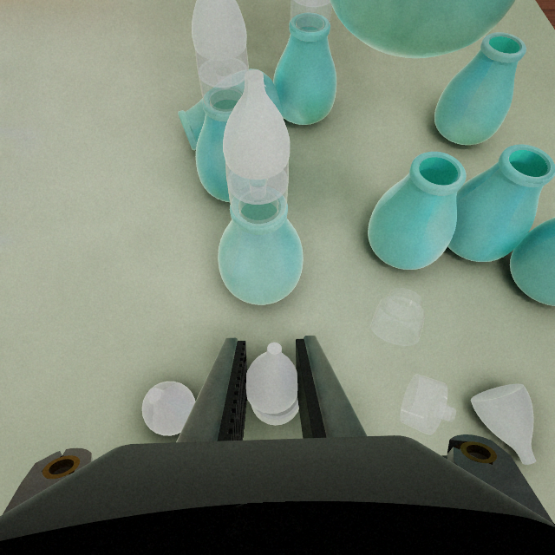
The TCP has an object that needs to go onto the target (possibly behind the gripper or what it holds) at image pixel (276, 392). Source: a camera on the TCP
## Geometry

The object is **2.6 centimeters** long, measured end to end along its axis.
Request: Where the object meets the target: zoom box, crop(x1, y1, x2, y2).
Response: crop(200, 330, 320, 450)
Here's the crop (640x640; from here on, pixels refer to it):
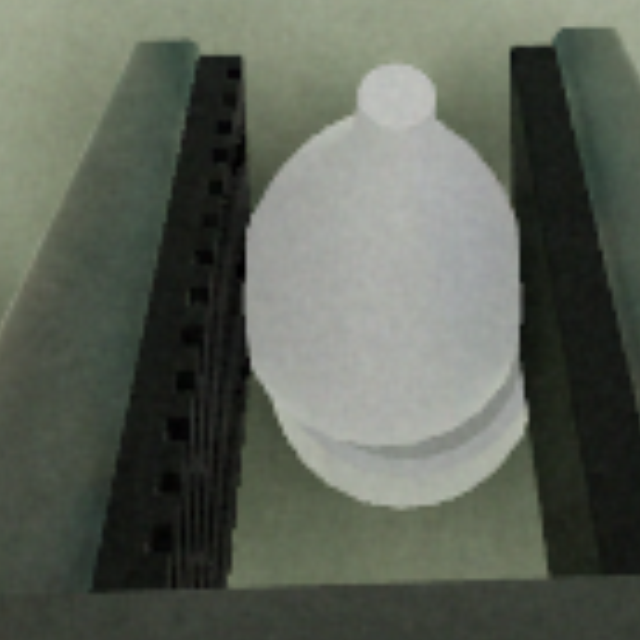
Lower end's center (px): [381, 311]
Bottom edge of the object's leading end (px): [381, 449]
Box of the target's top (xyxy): [269, 200, 540, 476]
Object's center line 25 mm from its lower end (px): [397, 104]
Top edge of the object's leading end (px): [380, 186]
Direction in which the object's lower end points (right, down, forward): [-0.05, 0.70, 0.71]
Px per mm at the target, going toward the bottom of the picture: 14.4
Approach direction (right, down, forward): [-0.02, 0.49, 0.87]
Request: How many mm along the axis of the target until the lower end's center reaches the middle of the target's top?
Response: Can't tell exactly when looking along the axis: roughly 0 to 9 mm. A side view would help.
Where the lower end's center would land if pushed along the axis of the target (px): [380, 327]
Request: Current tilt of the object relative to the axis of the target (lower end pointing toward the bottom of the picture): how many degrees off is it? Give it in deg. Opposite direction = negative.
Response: 15
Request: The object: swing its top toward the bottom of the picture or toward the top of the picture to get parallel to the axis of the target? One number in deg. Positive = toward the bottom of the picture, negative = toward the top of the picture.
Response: 15
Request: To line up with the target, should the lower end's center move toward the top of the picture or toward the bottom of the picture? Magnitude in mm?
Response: Down, 0.5 mm
